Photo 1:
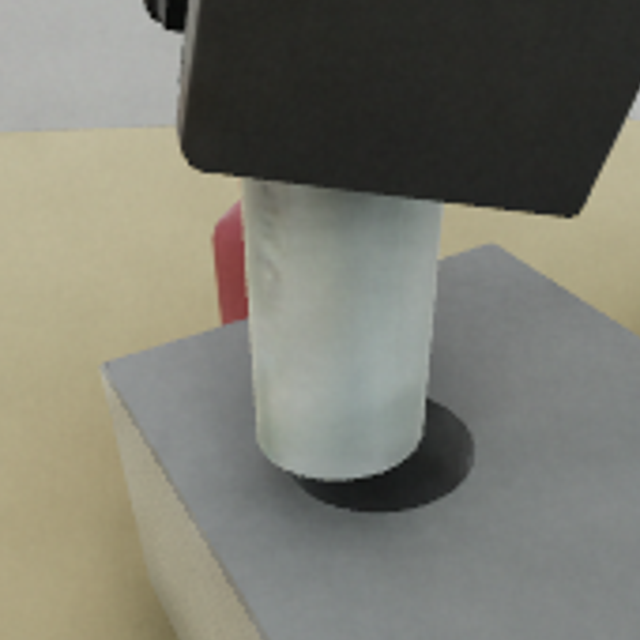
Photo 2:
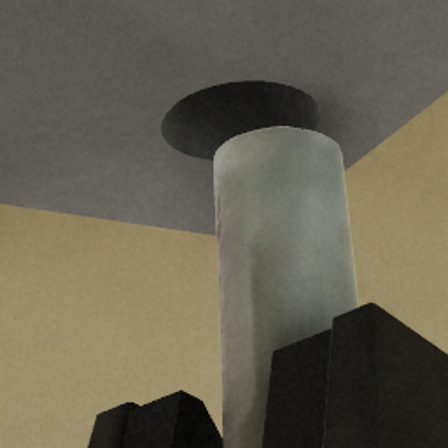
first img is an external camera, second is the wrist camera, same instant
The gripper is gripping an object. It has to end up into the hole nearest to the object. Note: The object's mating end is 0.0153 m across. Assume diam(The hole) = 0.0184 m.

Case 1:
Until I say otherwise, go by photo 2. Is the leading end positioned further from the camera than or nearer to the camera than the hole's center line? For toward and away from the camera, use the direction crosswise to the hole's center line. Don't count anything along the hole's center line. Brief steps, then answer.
Photo 2: leading end at (277, 146), hole at (241, 123)
Photo 1: leading end at (339, 442), hole at (376, 446)
Let g be the gap along the axis, d the offset away from photo 2's camera, and s the offset to the right in photo 2
s ≈ 3.8 mm
In photo 2 it looks 3.2 mm out along the axis: 0.86 g + 0.5 d - 0.01 s = 3.2
In photo 1 it looks -3.4 mm across the axis (right is positive): -0.91 d - 0.41 s = -3.4
Solving: g = 2.6 mm, d = 2.0 mm
Answer: Further
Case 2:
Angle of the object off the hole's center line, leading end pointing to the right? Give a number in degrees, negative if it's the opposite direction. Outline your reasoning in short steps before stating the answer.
Leading end at (277, 146)
20 mm back along its center line: (287, 308)
If it were straight, that would be at (295, 306)
The difference has a component of 8.5 px to the left
At about 9.29 px/mm, that's 8.5 / 9.29 = 0.9 mm
Its rear end leans asin(0.9 / 20) = 3° that way, so its leading end points to the right
Answer: 3
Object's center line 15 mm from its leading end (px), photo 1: (339, 292)
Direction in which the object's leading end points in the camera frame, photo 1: [0.07, 0.76, 0.65]
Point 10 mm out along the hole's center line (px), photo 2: (249, 199)
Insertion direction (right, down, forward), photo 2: [-0.18, -0.83, 0.53]
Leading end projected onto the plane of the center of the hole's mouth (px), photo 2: (275, 128)
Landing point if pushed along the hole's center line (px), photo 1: (339, 463)
